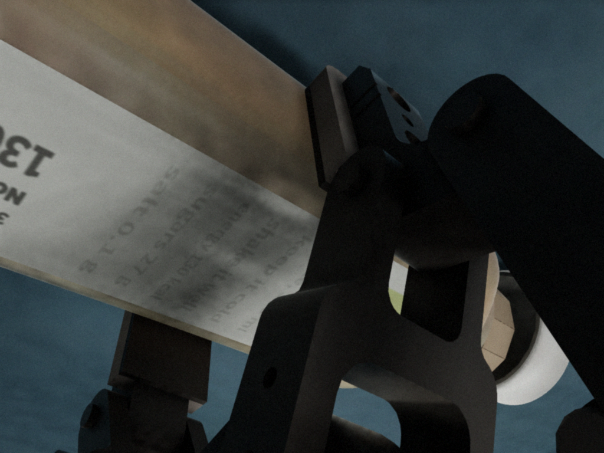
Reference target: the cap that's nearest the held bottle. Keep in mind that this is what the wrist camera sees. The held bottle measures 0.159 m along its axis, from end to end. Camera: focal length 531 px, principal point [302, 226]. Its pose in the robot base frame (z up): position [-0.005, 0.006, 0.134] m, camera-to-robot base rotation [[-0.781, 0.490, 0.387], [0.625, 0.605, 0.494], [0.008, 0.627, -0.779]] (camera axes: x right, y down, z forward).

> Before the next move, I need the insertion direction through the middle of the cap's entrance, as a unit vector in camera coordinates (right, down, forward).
[0.83, 0.44, 0.36]

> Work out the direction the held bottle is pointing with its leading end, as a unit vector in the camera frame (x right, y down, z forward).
[0.74, 0.41, 0.53]

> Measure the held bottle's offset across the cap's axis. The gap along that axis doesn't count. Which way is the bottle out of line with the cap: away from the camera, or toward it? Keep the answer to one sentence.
It is out of line away from the camera.

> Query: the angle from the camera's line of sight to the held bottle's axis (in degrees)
38°

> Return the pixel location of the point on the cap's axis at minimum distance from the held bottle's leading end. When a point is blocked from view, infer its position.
[474, 321]

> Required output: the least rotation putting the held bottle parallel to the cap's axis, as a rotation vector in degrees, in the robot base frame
[8, 3, 7]

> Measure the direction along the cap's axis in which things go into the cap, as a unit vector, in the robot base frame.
[-0.29, 0.96, 0.00]

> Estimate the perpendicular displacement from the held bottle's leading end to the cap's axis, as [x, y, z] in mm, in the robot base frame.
[-4.9, -1.5, 0.0]

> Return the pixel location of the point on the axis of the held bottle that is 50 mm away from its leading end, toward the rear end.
[357, 275]

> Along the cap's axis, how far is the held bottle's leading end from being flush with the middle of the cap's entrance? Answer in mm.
5.4 mm

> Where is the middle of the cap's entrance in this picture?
[486, 328]

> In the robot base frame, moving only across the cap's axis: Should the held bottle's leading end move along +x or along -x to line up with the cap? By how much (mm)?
-x, 4.9 mm

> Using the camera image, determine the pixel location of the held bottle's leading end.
[463, 330]

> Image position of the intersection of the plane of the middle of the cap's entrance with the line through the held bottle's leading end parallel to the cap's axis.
[474, 336]

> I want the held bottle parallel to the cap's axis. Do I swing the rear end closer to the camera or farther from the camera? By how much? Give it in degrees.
Farther, 11°
